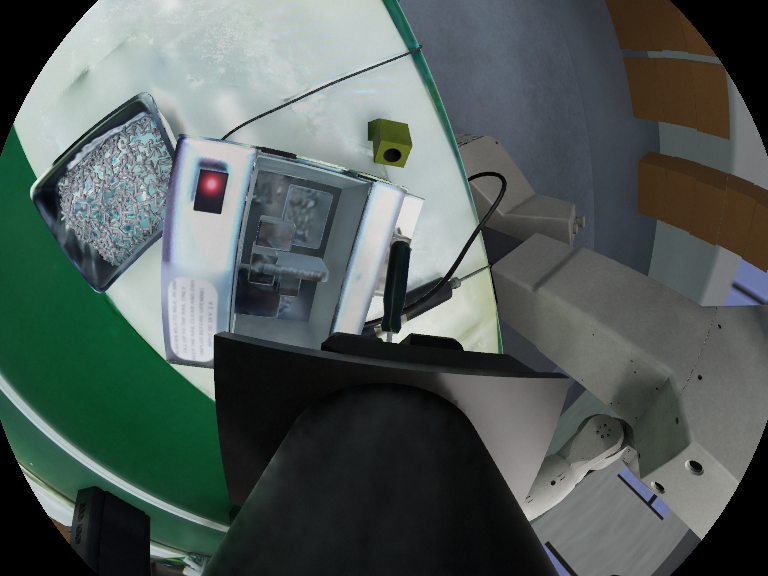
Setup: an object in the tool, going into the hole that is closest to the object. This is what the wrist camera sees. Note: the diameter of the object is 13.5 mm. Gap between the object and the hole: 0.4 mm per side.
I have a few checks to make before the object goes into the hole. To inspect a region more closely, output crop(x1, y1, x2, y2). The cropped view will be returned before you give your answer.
crop(270, 120, 500, 350)
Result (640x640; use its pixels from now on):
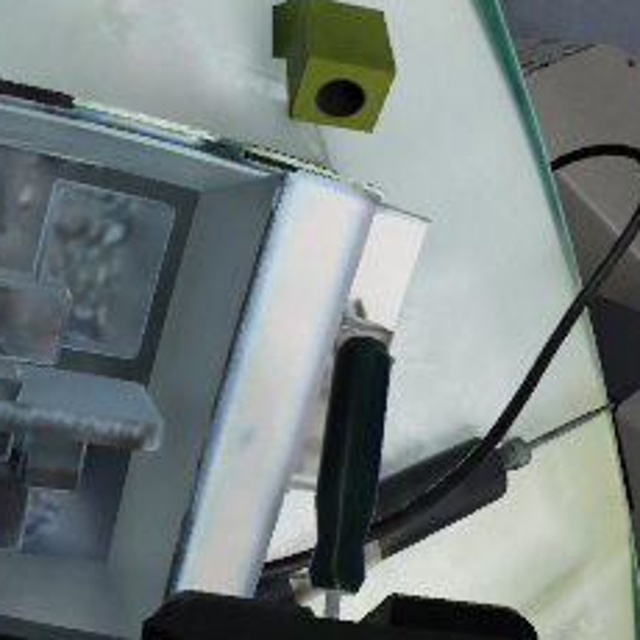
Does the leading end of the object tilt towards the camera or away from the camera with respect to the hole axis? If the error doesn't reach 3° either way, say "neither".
Towards
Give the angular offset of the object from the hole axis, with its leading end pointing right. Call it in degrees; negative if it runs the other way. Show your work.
Leading end at (364, 341)
50 mm back along its center line: (339, 548)
If it were straight, that would be at (382, 540)
The difference has a component of 44.3 px left
At about 4.69 px/mm, that's 44.3 / 4.69 = 9.4 mm
Its rear end leans asin(9.4 / 50) = 11° that way, so its leading end points right
Final answer: 11
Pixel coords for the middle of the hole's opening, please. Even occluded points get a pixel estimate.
(340, 98)
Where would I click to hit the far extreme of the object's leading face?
(366, 352)
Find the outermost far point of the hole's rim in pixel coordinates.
(342, 116)
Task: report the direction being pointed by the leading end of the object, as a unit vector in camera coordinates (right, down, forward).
[0.13, -0.95, 0.29]
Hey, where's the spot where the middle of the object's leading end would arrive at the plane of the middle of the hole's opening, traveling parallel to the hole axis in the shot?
(340, 106)
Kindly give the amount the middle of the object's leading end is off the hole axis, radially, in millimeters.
3.1 mm
